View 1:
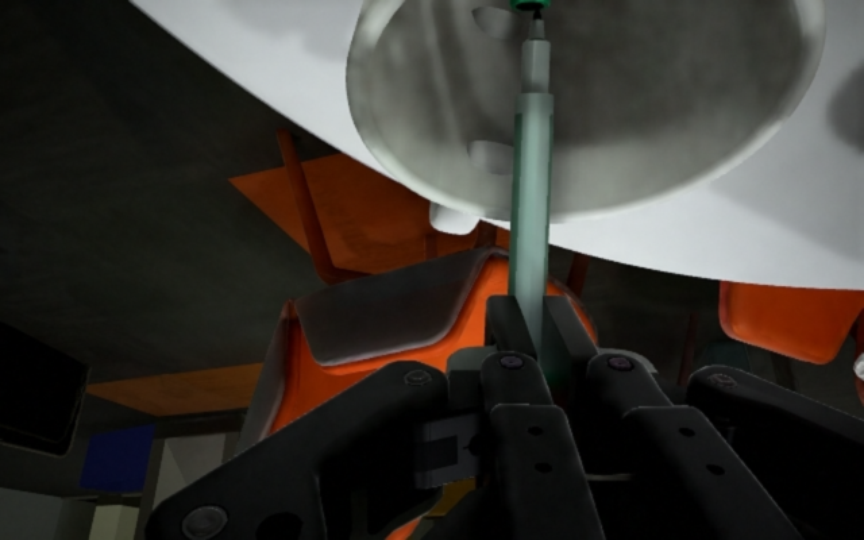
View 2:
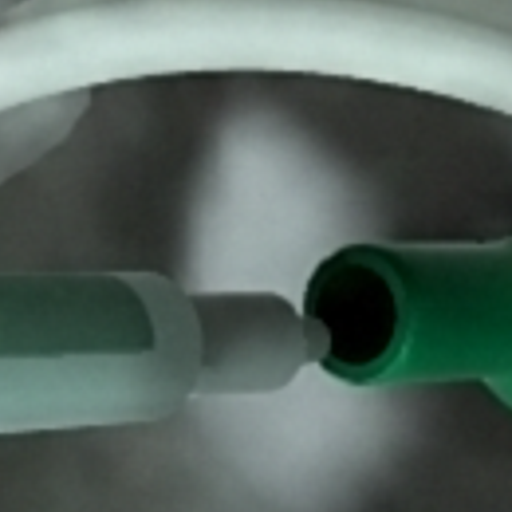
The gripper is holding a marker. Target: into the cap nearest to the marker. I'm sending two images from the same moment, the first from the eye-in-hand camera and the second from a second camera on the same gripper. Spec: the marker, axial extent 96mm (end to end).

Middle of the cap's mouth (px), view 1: (529, 6)
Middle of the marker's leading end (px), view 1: (537, 9)
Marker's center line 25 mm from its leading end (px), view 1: (533, 110)
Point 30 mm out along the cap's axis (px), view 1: (526, 126)
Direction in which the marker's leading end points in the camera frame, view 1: [0.02, -0.99, -0.10]
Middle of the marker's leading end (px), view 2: (337, 339)
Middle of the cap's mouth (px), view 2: (355, 314)
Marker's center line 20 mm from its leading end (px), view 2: (159, 345)
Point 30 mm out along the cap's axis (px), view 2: (77, 326)
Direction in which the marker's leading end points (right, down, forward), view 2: [0.57, 0.03, 0.82]
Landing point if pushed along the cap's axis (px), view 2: (344, 338)
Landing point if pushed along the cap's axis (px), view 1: (537, 5)

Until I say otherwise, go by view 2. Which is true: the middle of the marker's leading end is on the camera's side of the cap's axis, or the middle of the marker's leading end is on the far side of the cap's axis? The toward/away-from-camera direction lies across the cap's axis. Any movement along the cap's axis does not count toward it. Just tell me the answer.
Far side

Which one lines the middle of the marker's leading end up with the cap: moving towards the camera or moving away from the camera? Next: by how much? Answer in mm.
1.1 mm towards

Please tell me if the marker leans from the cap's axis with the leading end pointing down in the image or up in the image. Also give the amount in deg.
0.5° down

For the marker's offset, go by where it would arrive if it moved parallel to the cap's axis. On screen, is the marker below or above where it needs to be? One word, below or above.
below

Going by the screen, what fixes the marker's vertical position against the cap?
Bring it higher
